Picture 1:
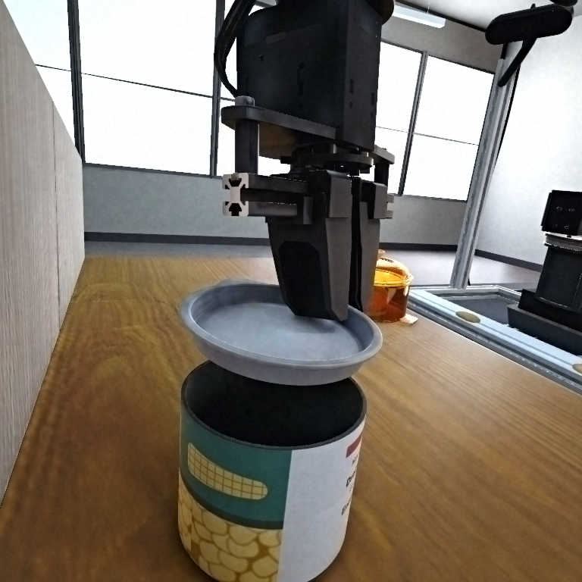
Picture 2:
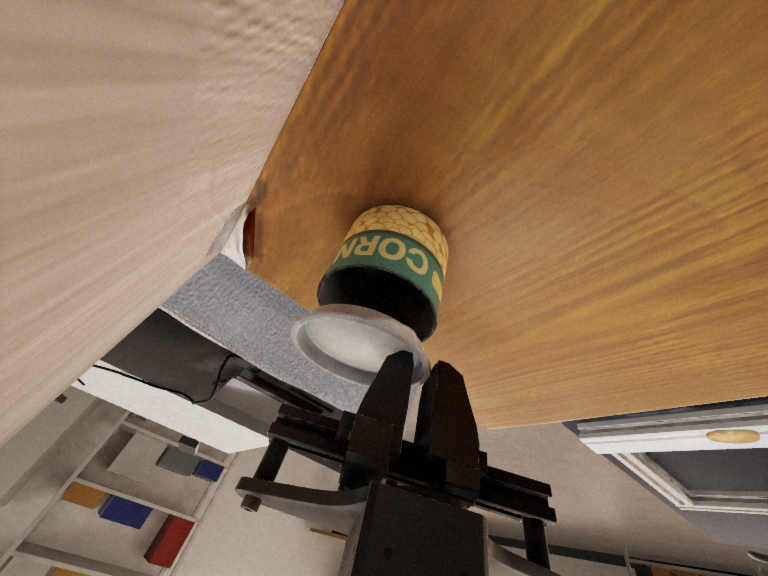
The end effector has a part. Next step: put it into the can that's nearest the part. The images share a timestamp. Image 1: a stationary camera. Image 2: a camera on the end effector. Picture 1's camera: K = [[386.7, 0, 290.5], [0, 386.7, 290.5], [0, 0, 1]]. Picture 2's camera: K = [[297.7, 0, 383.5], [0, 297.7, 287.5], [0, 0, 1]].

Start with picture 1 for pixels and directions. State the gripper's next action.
Tilt the part's rear end 4° to the left, pivoting on its leading end. Then push it straight in.
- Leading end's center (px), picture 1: (279,337)
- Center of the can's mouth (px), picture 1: (275,388)
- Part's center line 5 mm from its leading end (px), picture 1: (281,324)
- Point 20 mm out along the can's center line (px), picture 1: (280,336)
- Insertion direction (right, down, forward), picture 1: [-0.10, 0.96, 0.27]
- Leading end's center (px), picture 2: (363,342)
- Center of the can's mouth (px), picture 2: (375,311)
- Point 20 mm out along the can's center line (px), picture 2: (363,343)
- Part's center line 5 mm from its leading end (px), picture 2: (360,351)
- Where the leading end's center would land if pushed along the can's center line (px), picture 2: (374,311)
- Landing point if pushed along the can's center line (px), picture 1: (274,388)
